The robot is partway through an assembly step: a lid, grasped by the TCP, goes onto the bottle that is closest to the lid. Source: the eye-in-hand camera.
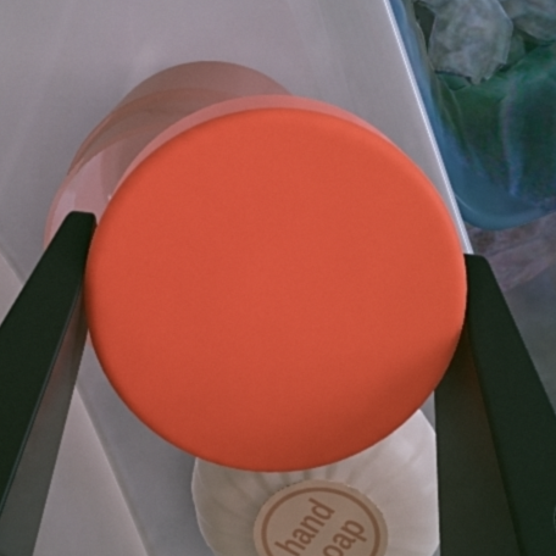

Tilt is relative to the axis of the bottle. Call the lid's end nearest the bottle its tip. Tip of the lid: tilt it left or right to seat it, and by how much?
Right by 3°
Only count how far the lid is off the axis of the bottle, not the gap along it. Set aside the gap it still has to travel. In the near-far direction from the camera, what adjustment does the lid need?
Move it farther from the camera.
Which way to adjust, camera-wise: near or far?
Far.
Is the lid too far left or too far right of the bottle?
right
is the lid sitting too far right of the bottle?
yes
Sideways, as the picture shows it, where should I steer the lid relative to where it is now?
Further left
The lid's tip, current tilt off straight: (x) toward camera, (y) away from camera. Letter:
y
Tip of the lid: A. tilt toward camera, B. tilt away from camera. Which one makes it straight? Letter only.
A
